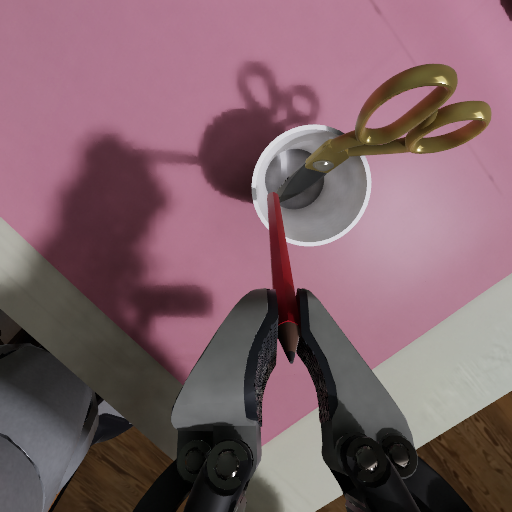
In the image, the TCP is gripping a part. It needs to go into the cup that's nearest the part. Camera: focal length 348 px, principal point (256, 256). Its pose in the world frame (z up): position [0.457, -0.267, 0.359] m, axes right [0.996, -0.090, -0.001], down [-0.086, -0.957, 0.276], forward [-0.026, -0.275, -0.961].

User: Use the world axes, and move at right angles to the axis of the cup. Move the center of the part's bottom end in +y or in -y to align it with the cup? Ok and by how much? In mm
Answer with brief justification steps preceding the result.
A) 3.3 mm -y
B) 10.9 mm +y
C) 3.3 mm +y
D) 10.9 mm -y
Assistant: Move right ≈ 27.0 mm, along [1.00, -0.09, 0.00]
Move down in the image ≈ -5.7 mm, along [-0.09, -1.00, 0.00]
y: 27.0 × -0.09 + -5.7 × -1.0 = 3.3 mm
So: C
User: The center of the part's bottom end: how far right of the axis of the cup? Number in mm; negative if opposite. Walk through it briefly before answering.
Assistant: Leading end at (272, 197), cup at (311, 188)
Gap along the axis ≈ 8.8 mm
Pushed straight in, it lands at (272, 196)
Its miss has a component of 38.8 px left
Scale that way ≈ 1.44 px/mm
Offset = 38.8 / 1.44 = 26.9 mm
So: -26.9
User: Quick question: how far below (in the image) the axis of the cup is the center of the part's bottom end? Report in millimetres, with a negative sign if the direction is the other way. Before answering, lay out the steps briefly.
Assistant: Leading end at (272, 197), cup at (311, 188)
Gap along the axis ≈ 8.8 mm
Pushed straight in, it lands at (272, 196)
Its miss has a component of 8.3 px down in the image
Scale that way ≈ 1.45 px/mm
Offset = 8.3 / 1.45 = 5.7 mm
So: 5.7
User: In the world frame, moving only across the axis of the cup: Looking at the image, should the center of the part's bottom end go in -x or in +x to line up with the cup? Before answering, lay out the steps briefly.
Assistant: Move right ≈ 27.0 mm, along [1.00, -0.09, 0.00]
Move down in the image ≈ -5.7 mm, along [-0.09, -1.00, 0.00]
x: 27.0 × 1.0 + -5.7 × -0.09 = 27.5 mm
So: +x
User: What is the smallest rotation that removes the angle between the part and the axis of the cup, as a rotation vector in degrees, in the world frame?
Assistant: [-9, 1, 0]
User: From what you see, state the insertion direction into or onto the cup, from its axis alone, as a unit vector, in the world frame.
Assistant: [0.00, 0.00, -1.00]
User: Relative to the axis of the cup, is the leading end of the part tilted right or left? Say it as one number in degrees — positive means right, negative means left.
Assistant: 1
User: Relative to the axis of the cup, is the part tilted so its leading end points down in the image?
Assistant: No
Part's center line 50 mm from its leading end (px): (275, 223)
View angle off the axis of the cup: 10°
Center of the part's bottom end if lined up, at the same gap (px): (313, 189)
